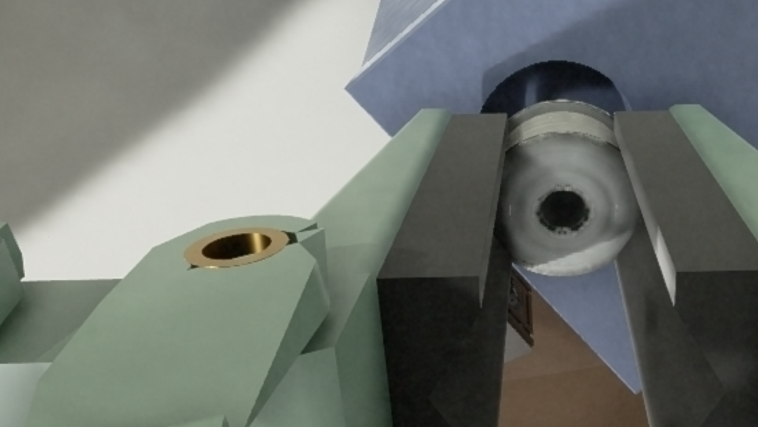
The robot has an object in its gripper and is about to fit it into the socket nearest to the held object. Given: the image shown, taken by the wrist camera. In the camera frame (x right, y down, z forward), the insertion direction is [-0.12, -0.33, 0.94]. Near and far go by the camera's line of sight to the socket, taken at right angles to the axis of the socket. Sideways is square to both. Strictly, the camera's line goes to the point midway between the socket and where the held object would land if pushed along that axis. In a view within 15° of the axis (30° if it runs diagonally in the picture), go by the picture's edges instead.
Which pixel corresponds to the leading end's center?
x=561, y=168
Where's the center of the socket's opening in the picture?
x=556, y=143
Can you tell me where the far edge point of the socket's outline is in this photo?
x=586, y=213
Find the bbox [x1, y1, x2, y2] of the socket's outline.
[473, 60, 637, 220]
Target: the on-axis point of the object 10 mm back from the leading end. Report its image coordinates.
x=563, y=204
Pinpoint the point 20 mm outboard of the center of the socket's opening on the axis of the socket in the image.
x=574, y=183
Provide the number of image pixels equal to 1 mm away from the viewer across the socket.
6.3
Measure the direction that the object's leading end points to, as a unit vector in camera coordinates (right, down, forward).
[-0.02, -0.51, 0.86]
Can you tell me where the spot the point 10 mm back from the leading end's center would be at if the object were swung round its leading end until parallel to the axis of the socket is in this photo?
x=570, y=190
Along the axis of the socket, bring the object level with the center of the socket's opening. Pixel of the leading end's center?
x=556, y=155
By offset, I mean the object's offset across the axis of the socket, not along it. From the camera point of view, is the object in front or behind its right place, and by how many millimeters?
Behind, 1.7 mm
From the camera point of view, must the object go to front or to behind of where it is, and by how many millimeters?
To front, 1.7 mm
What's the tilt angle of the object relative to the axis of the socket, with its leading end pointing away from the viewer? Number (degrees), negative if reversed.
-8
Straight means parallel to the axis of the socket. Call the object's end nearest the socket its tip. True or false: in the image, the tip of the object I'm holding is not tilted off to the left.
True
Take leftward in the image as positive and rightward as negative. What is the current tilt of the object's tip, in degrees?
-9°
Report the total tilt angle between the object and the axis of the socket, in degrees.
12
